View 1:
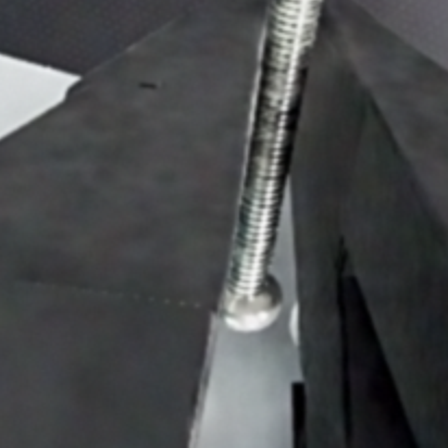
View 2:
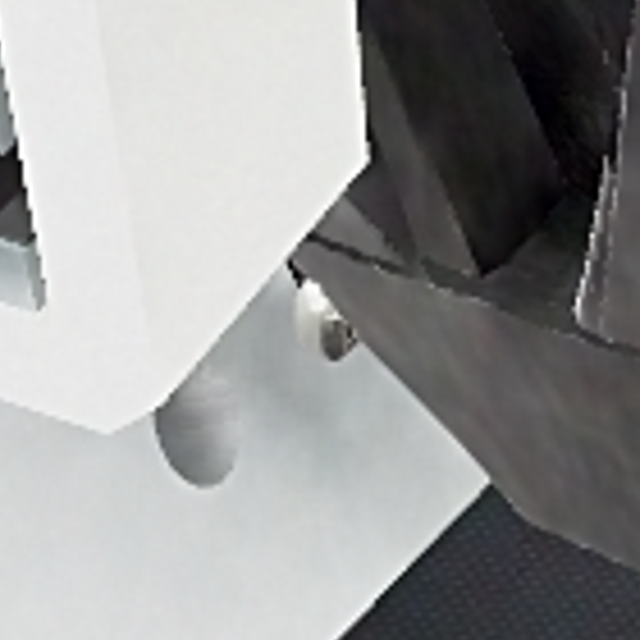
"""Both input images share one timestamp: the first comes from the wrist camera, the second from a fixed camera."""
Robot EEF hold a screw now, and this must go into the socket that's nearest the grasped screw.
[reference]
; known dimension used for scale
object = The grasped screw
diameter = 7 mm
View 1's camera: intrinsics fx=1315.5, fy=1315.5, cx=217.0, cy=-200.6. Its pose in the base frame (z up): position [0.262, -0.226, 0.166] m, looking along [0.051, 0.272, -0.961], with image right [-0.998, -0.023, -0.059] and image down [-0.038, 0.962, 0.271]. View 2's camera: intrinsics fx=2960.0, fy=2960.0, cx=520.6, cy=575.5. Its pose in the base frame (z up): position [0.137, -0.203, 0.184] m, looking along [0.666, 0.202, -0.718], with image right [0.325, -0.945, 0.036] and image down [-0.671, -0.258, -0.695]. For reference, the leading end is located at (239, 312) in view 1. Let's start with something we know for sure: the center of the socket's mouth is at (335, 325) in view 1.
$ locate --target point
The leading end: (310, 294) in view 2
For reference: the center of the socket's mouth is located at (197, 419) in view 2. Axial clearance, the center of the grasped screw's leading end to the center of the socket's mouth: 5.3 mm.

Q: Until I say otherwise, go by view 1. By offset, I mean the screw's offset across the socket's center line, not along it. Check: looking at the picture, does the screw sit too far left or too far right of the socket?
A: Too far left

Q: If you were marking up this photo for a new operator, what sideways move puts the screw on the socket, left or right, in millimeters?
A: Right, 8.8 mm
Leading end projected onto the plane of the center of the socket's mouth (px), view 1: (239, 336)
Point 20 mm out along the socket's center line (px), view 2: (473, 366)
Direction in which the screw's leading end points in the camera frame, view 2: [-0.90, -0.30, 0.32]

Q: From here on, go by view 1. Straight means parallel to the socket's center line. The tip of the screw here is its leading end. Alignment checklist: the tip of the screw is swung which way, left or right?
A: left

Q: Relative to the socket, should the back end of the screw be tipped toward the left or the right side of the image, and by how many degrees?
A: Toward the left side, 6 degrees

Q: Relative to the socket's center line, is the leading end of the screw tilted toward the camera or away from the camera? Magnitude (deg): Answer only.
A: Toward, 27°

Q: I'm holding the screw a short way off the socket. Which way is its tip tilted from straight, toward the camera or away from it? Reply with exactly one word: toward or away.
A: toward
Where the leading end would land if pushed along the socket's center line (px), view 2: (241, 309)
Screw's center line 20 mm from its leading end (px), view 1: (274, 120)

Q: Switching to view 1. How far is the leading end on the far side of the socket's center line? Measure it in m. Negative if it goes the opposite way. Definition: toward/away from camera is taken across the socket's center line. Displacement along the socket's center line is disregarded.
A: -0.0019

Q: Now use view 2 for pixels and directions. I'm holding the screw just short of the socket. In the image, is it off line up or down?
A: up

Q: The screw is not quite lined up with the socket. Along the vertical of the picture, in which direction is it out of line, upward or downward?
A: Upward

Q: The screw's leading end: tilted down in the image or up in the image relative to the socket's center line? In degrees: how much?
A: Up, 26°

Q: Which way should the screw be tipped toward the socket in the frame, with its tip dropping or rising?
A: dropping
